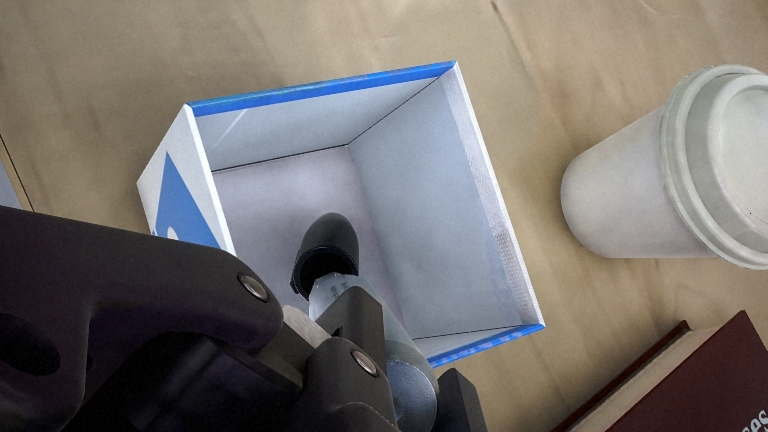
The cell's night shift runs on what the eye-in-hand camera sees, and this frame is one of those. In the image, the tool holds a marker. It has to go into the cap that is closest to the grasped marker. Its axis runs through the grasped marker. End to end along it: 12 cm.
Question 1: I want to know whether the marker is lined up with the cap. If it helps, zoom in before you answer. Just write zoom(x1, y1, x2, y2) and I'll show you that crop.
zoom(290, 230, 410, 350)
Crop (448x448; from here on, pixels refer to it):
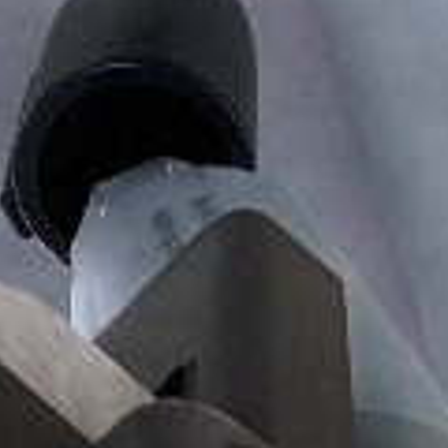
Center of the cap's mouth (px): (134, 175)
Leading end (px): (165, 250)
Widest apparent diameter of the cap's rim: 195 px
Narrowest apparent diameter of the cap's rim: 180 px
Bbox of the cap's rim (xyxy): [37, 84, 231, 264]
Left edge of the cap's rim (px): (36, 163)
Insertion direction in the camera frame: [-0.01, -0.31, 0.95]
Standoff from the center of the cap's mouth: 17.8 mm
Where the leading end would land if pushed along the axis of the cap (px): (174, 171)
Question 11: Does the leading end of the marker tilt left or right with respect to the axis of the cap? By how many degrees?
5 degrees left
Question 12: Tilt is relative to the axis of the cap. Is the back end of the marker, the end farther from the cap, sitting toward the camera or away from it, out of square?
Toward the camera
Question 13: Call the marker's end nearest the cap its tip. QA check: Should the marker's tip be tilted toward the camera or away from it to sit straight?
The tip should be tilted 15° toward the camera.
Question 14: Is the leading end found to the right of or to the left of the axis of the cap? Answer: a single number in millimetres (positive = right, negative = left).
3.6
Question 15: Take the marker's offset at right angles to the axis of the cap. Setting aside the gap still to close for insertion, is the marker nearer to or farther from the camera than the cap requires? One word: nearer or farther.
nearer
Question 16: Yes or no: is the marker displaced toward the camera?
Yes
